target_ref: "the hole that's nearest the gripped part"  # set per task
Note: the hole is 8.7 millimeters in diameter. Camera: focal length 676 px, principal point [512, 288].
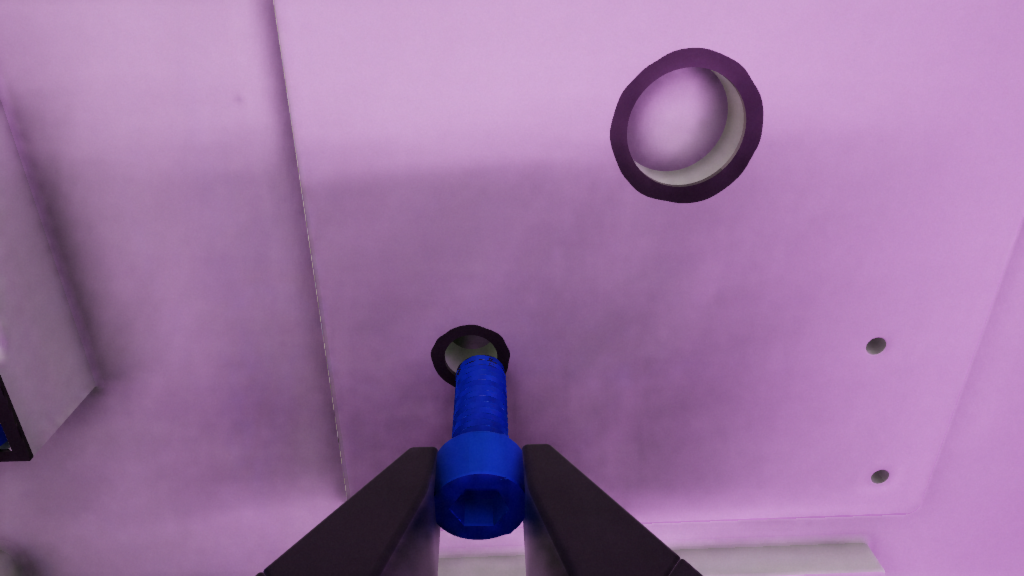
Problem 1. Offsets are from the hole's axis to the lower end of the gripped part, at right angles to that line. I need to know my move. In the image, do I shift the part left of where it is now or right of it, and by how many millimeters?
Left of it, 1.6 mm

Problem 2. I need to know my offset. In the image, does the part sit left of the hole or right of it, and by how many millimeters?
Right of it, 1.6 mm

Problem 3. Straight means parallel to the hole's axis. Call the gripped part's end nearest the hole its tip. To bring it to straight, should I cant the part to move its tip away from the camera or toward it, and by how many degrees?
Tip away from the camera, 5°

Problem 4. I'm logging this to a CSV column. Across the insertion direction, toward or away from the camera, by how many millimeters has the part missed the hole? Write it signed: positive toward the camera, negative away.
-2.5

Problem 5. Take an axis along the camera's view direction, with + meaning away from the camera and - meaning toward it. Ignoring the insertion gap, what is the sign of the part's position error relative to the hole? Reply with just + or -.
+
